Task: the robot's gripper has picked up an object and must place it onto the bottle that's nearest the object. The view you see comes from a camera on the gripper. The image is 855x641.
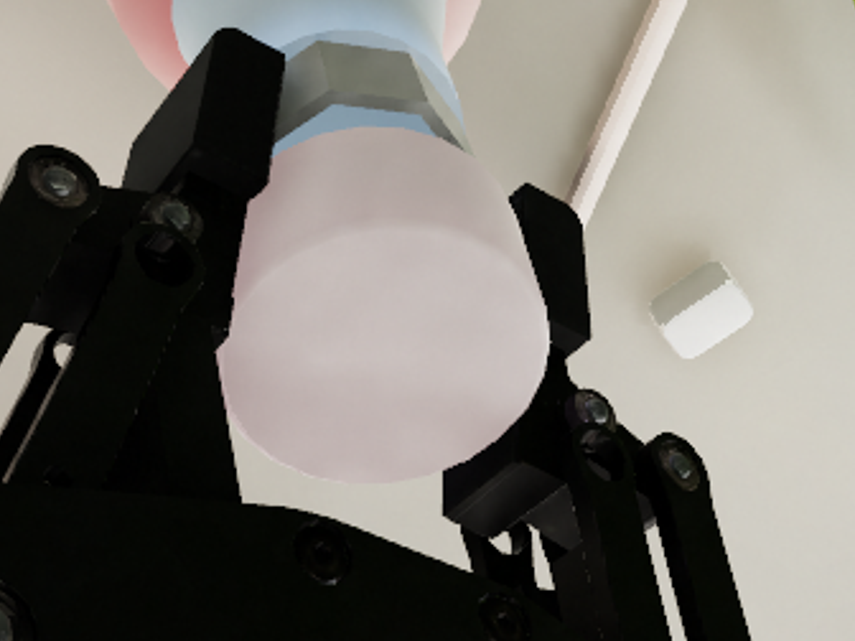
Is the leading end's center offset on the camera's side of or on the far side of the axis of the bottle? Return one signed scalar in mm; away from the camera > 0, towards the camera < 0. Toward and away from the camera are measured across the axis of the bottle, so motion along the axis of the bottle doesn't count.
5.2

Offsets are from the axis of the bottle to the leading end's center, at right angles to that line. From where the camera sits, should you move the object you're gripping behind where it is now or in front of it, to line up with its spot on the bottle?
In front

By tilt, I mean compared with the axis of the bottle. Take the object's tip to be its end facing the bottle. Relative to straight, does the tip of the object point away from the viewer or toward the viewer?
toward

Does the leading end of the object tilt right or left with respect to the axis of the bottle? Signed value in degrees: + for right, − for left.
2.3

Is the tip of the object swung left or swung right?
It's swung right.
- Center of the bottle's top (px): [357, 204]
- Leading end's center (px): [367, 261]
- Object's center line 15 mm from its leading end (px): [383, 357]
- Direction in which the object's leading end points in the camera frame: [-0.12, -0.52, 0.85]
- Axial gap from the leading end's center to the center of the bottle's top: 2.1 mm
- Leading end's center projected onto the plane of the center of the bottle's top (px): [364, 250]
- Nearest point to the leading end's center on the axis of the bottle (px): [359, 214]
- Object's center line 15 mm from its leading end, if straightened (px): [387, 346]
